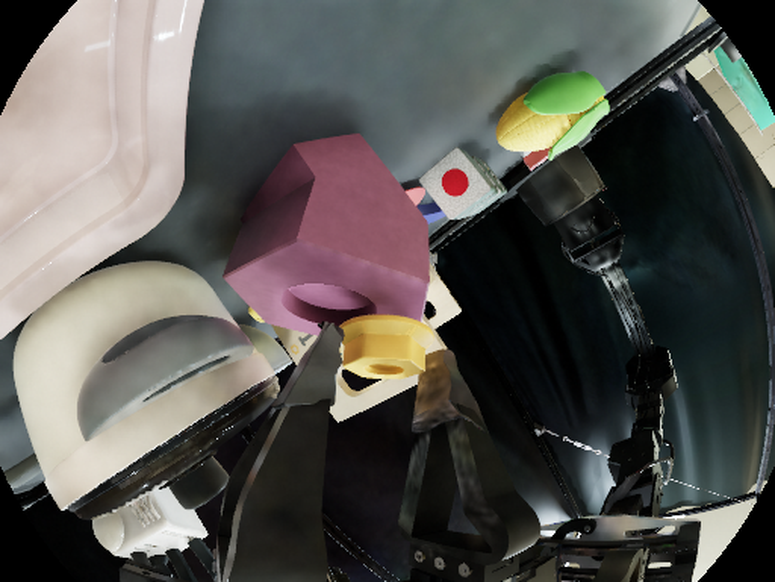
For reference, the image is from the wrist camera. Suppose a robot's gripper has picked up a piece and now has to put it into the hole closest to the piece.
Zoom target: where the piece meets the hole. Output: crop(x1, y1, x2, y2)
crop(210, 100, 580, 470)
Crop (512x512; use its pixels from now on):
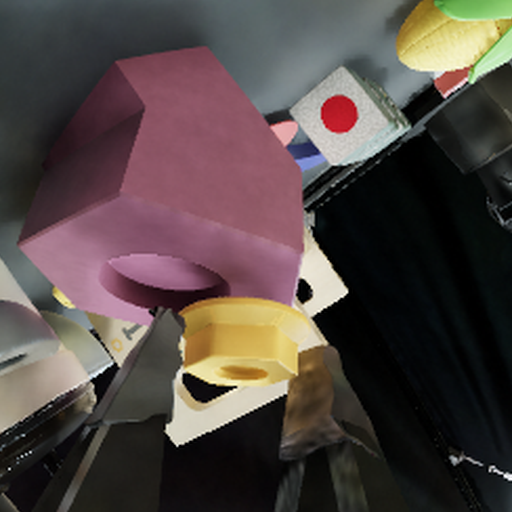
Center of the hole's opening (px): (163, 288)
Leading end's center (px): (242, 325)
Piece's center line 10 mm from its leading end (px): (241, 362)
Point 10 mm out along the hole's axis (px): (158, 323)
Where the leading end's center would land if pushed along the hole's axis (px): (244, 295)
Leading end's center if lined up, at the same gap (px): (159, 318)
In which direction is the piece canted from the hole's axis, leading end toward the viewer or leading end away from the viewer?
Away
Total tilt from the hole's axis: 3°
